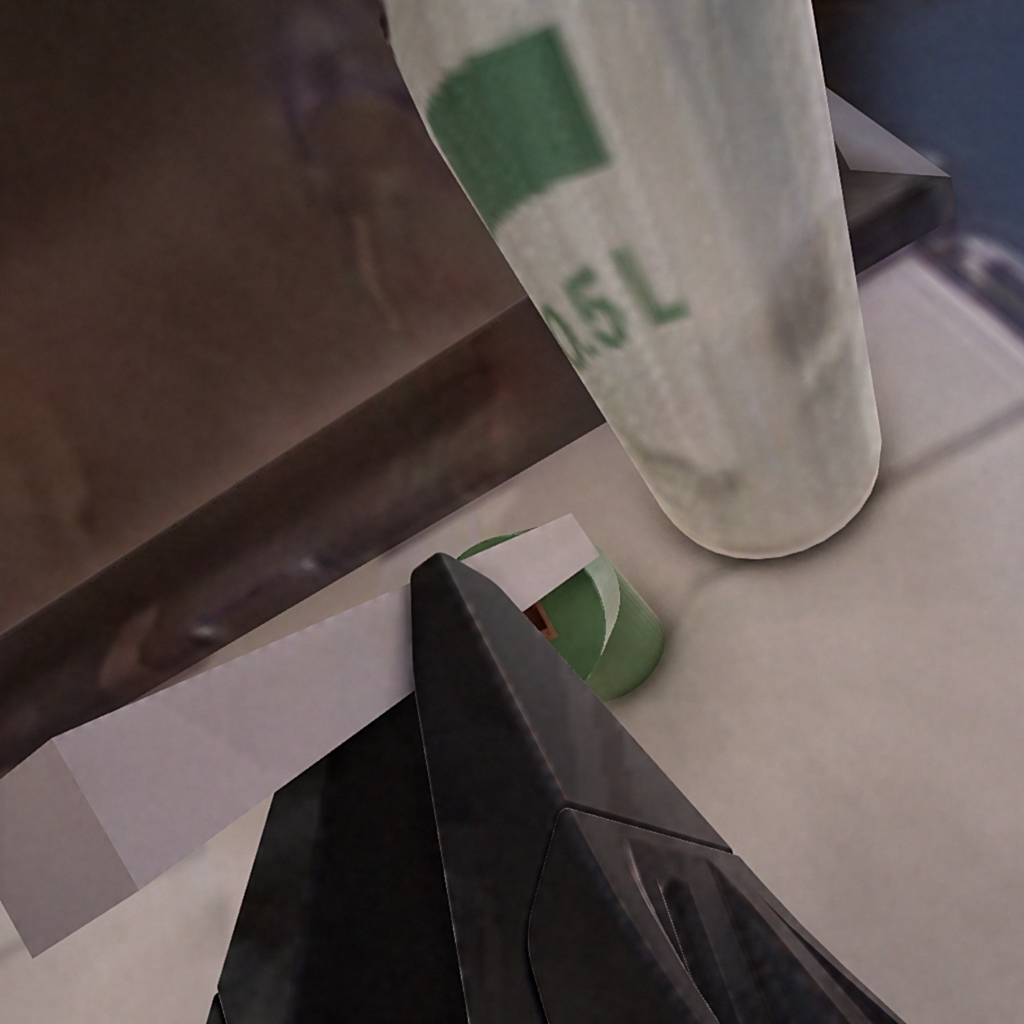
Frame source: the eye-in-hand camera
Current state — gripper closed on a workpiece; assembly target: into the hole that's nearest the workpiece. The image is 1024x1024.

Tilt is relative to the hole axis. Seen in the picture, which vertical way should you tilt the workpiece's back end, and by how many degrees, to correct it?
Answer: Up, 5°

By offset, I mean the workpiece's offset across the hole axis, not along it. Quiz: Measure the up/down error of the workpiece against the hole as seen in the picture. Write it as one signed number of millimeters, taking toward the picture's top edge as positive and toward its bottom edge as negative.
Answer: +15.3 mm

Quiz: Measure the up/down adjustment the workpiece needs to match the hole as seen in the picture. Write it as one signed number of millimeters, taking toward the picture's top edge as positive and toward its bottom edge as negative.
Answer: -15.3 mm

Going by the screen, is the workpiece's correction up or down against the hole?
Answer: The correction is down on the screen.

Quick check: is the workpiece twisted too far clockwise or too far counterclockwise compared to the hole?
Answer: counterclockwise

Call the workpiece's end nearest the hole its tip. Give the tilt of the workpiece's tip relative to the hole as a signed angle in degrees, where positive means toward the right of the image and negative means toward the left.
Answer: +8°

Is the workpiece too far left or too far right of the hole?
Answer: right

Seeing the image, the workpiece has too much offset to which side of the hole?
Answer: The right
